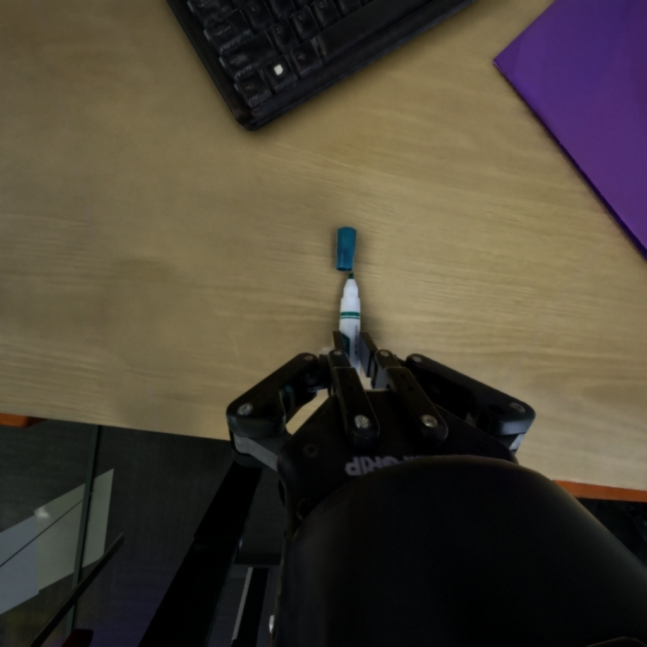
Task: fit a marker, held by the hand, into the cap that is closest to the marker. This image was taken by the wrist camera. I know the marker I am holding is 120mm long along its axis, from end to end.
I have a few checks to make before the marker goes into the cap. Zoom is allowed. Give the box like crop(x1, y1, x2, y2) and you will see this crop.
crop(280, 230, 380, 330)
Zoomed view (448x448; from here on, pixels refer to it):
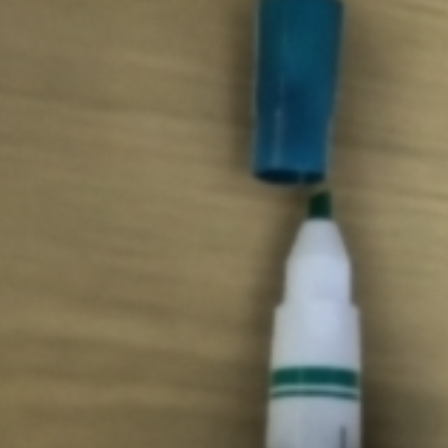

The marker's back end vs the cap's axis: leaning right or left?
right

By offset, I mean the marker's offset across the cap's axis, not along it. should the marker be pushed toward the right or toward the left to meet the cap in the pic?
toward the left

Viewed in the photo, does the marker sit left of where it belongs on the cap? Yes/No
No

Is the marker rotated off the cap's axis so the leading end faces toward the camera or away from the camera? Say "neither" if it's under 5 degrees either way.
away

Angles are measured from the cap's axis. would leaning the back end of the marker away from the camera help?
yes

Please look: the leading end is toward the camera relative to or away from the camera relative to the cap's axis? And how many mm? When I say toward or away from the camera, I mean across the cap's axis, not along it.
Unclear from this view: probably between 1.0 mm toward and 10.0 mm away. A closer look or another angle would help.

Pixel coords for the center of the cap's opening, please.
(289, 177)

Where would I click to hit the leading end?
(322, 188)

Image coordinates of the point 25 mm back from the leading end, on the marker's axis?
(318, 313)

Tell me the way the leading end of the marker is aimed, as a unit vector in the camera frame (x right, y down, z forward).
[0.04, -0.99, 0.10]

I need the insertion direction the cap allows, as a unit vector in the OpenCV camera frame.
[0.06, -1.00, -0.03]

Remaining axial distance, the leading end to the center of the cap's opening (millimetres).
0.9 mm

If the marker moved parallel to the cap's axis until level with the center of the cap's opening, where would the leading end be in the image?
(322, 184)

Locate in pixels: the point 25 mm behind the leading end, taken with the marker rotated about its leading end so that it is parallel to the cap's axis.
(314, 315)
